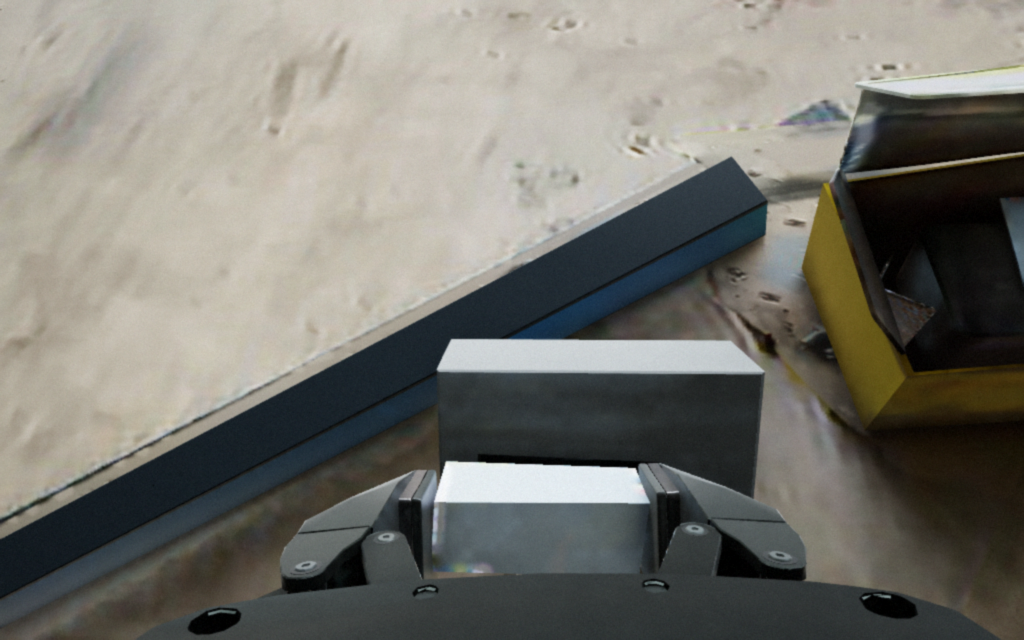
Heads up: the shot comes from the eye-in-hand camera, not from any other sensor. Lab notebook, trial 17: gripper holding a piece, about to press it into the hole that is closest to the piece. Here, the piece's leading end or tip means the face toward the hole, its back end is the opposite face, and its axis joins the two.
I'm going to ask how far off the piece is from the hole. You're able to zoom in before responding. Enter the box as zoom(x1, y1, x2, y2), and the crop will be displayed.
zoom(260, 170, 730, 640)
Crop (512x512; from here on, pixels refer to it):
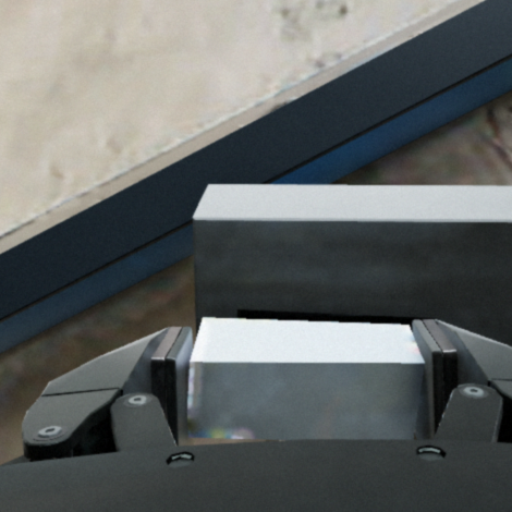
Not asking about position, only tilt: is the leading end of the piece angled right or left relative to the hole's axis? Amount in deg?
1° right
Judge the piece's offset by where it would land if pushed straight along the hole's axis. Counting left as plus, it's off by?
9 mm
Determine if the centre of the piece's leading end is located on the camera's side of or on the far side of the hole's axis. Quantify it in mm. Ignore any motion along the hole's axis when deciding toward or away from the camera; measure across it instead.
9 mm to the camera's side
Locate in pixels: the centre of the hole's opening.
[340, 321]
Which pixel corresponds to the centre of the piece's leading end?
[305, 322]
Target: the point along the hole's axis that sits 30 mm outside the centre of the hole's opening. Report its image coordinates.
[347, 383]
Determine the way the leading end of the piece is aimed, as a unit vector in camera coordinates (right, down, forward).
[0.05, -0.23, 0.97]
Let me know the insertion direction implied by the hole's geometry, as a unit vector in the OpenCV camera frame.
[0.03, -0.23, 0.97]
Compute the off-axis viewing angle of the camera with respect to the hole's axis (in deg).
26
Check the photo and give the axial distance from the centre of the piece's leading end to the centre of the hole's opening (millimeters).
19
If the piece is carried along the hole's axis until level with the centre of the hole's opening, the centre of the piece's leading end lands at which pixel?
[304, 289]
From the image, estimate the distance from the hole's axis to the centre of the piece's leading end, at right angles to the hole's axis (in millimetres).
13
